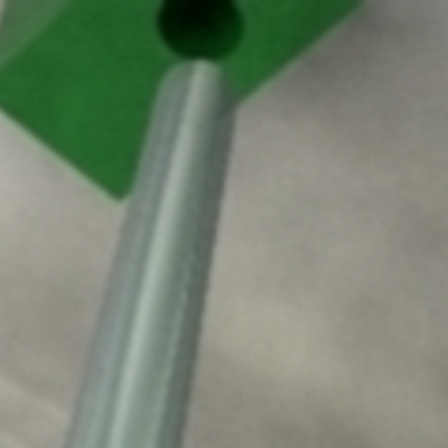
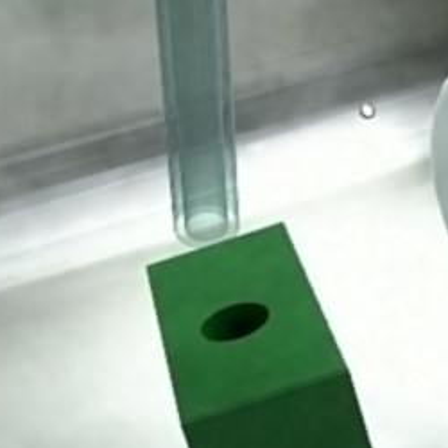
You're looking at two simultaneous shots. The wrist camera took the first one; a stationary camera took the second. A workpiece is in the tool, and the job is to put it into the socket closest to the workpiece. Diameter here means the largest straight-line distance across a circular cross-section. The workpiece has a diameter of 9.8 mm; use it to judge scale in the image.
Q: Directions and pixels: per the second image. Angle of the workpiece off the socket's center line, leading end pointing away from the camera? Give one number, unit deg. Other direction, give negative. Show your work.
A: If it were straight, the workpiece would be seen about 66° from end-on
It's seen about 49° from end-on
Its tail end leans 66 - 49 = 17° towards the camera, so its leading end points away from the camera
Final answer: 17

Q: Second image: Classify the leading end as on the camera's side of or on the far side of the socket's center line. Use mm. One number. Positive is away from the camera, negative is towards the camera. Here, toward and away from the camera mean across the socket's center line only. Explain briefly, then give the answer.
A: The second image: leading end at (206, 227), socket at (234, 321)
The first image: leading end at (197, 100), socket at (200, 25)
Let g be the gap along the axis, d the offset away from the second image's camera, and s the offset to the right in the second image
s ≈ 0.3 mm
In the second image it looks 14.8 mm out along the axis: 0.88 g + 0.47 d = 14.8
In the first image it looks 1.6 mm across the axis (right is positive): -0.52 d - 0.85 s = 1.6
Solving: g = 18.7 mm, d = -3.6 mm
Final answer: -3.6

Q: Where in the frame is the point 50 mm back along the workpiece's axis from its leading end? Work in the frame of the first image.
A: (164, 253)

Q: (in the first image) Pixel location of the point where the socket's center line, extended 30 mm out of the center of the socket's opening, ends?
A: (165, 178)

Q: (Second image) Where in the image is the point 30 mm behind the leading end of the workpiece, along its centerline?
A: (195, 64)

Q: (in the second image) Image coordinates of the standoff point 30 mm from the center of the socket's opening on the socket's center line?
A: (180, 153)

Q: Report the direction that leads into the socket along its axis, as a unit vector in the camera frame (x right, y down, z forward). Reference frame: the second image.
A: [0.29, 0.87, 0.40]

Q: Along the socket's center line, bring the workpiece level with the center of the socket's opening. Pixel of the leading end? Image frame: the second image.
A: (240, 331)

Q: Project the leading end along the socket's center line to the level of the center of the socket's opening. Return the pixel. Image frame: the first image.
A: (218, 6)

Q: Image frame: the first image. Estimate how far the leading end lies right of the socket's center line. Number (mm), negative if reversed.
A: 1.6

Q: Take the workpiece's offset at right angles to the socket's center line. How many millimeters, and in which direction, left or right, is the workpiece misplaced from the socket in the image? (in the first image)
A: 1.6 mm, right

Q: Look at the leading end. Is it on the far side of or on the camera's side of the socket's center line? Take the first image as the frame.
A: camera's side

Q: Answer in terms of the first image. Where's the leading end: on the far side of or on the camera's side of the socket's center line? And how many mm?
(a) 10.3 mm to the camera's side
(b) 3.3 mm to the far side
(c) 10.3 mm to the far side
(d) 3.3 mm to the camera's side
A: d
